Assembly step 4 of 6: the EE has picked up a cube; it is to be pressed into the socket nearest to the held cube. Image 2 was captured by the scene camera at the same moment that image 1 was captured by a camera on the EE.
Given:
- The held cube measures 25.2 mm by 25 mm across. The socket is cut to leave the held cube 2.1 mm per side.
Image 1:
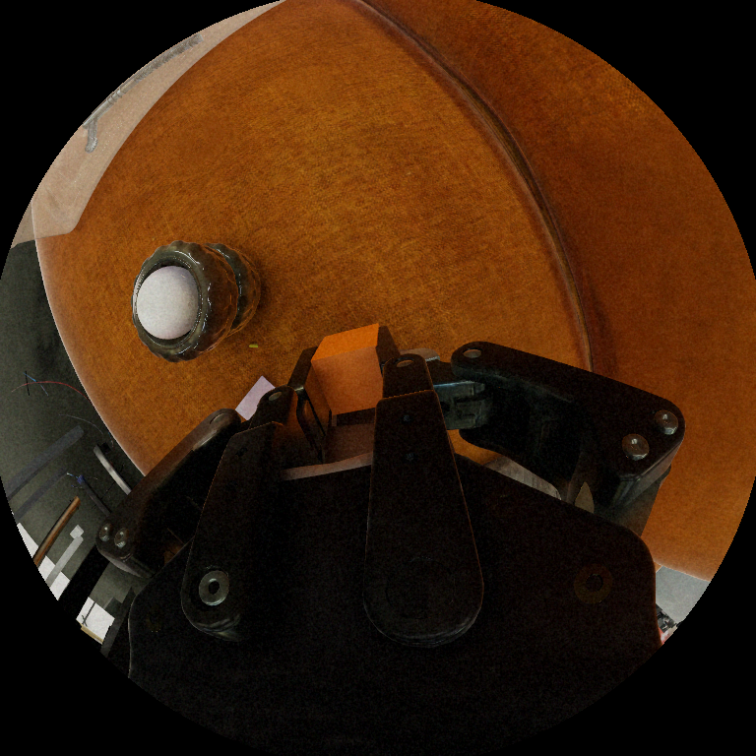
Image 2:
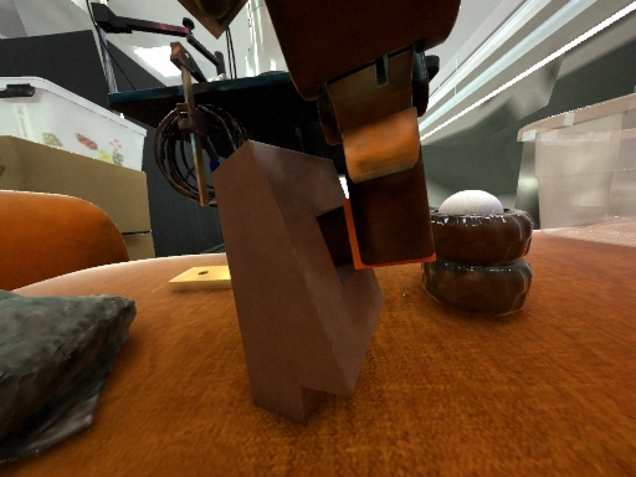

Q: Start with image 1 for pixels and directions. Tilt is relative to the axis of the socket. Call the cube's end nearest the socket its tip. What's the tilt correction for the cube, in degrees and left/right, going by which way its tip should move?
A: 12° left
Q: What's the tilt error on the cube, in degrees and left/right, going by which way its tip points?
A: 12° right
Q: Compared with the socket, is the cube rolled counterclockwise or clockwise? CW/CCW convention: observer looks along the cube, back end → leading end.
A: clockwise
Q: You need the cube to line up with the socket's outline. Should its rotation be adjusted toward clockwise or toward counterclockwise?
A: It should be adjusted toward counterclockwise.
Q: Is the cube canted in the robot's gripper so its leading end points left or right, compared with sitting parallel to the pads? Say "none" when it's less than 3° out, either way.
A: none
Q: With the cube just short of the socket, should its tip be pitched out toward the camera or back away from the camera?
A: Back away from the camera
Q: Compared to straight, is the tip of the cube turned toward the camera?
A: Yes
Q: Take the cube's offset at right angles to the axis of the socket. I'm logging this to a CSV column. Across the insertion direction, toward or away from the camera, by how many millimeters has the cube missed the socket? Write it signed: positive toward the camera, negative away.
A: 1.9
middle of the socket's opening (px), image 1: (364, 400)
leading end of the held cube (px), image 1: (364, 393)
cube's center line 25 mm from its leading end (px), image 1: (347, 340)
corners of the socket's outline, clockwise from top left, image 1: (333, 382), (391, 377), (401, 420), (331, 426)
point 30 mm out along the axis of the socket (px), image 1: (359, 342)
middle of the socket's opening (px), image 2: (343, 240)
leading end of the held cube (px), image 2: (353, 232)
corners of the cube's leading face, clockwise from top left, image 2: (342, 199), (352, 204), (361, 256), (354, 269)
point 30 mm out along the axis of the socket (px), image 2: (418, 216)
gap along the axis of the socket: 5.8 mm
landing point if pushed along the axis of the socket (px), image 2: (341, 236)
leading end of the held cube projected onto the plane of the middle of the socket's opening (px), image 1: (365, 402)
